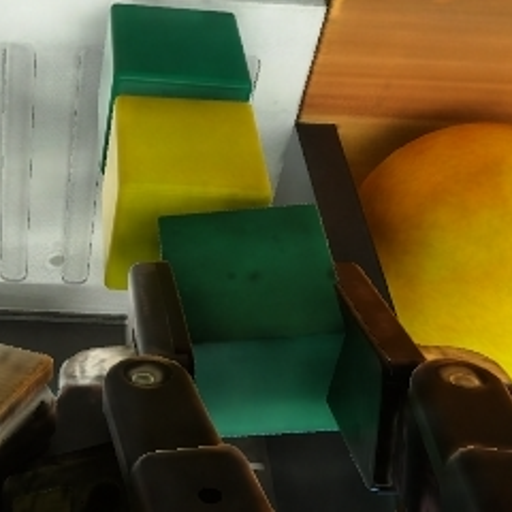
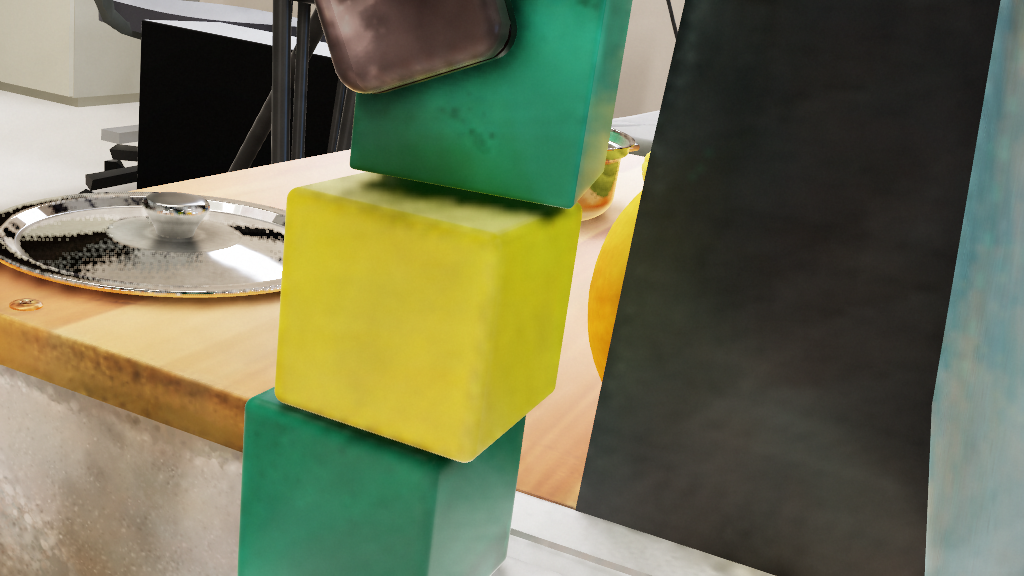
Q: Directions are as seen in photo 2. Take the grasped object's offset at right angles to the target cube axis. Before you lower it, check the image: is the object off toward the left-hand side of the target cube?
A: No

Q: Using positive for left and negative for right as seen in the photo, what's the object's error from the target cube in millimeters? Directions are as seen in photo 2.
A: -5.1 mm

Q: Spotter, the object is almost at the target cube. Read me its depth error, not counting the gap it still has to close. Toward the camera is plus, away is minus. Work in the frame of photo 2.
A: -8.9 mm

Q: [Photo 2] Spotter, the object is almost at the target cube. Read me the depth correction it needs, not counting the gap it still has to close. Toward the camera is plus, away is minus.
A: +8.9 mm
